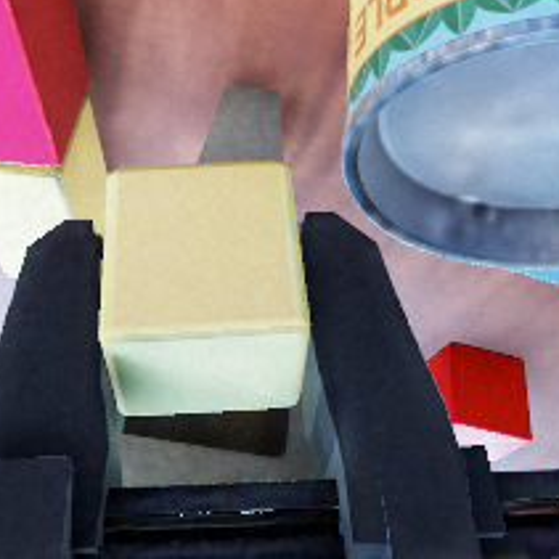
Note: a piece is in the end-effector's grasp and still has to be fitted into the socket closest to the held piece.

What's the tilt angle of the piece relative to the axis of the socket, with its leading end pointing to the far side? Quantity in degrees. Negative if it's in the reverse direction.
-1

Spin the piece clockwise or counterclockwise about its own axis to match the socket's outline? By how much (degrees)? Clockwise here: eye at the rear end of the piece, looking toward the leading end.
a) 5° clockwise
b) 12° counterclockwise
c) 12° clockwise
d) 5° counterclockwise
c

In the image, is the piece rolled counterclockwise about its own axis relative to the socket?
Yes

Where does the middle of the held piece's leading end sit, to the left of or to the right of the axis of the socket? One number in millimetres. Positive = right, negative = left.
0.1

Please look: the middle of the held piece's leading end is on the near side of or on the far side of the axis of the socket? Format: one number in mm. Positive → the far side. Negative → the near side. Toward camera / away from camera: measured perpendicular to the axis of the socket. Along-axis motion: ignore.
-4.6

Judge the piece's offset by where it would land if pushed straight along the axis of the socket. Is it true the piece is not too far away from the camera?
Yes

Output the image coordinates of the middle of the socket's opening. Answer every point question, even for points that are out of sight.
(208, 356)

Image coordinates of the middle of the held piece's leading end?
(205, 328)

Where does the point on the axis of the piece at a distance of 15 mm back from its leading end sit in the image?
(203, 286)

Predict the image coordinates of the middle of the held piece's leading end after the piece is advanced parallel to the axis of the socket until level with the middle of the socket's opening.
(211, 379)

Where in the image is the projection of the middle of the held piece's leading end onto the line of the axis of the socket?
(202, 304)

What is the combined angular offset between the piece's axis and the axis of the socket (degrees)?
2
